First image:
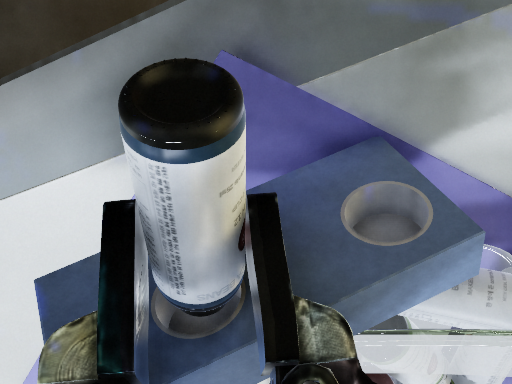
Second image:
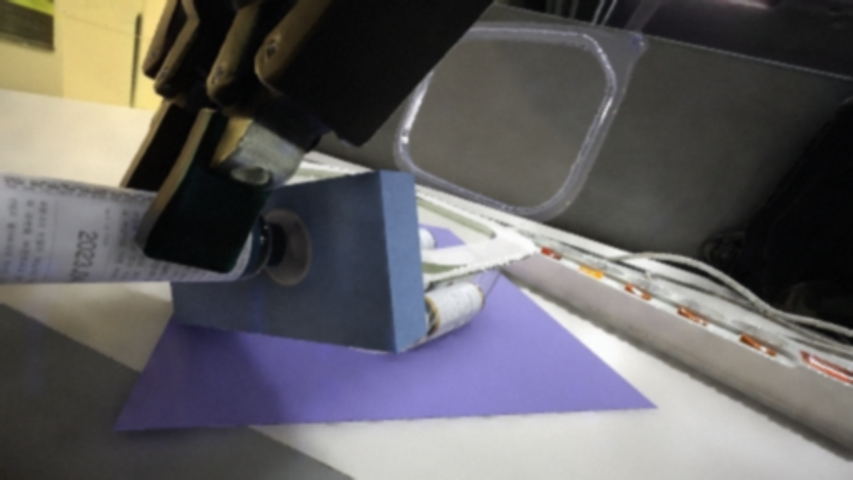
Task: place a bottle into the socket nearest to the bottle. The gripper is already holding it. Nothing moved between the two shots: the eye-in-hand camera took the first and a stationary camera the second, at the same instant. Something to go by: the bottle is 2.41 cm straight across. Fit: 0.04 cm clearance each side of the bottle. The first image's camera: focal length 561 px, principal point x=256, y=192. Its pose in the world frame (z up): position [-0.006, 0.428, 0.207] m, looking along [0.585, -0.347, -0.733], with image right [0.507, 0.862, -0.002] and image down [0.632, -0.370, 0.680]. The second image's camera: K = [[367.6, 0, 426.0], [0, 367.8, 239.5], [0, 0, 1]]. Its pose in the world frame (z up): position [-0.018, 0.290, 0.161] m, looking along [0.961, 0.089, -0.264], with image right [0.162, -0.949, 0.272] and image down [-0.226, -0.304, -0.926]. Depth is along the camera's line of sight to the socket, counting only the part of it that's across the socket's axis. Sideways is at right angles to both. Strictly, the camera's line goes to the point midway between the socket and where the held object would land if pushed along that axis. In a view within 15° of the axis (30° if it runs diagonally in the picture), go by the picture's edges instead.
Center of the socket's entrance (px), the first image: x=198, y=296
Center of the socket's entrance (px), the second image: x=283, y=247
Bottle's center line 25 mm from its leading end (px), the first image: x=196, y=237
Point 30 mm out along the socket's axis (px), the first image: x=169, y=223
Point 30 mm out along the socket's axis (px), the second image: x=195, y=259
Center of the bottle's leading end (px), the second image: x=273, y=244
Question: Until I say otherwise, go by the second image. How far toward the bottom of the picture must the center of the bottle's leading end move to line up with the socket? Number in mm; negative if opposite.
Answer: +1
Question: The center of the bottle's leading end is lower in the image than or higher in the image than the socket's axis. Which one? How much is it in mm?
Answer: 1 mm higher
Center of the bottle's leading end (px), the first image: x=201, y=290
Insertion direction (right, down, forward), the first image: [0.17, 0.72, 0.67]
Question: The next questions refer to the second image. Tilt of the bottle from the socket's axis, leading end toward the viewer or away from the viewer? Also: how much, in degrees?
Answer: 7° toward
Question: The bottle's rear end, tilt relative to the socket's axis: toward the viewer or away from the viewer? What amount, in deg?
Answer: 7° away
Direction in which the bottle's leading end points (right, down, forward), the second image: [0.60, 0.07, 0.80]
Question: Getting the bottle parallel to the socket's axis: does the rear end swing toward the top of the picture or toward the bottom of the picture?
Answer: Down
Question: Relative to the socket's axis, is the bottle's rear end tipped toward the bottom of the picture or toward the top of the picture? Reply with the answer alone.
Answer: Up
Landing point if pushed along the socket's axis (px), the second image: x=280, y=243
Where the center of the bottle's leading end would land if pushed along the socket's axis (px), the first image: x=204, y=297
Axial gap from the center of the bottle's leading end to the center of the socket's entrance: 3 mm
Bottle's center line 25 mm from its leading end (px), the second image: x=193, y=239
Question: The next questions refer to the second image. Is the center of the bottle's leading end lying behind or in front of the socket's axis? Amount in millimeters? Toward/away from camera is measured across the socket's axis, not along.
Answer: 1 mm behind
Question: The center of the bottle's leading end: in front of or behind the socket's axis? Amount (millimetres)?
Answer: 1 mm behind
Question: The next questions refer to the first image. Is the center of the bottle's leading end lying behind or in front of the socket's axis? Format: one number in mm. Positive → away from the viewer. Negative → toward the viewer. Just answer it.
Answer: -1
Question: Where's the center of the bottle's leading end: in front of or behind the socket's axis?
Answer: In front
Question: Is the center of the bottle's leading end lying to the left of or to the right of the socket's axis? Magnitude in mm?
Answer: 2 mm right
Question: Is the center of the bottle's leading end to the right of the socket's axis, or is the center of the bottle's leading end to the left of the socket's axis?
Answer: Right
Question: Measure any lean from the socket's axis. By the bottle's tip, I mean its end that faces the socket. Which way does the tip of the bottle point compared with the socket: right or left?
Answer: Left
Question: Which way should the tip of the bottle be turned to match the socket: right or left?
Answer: Right
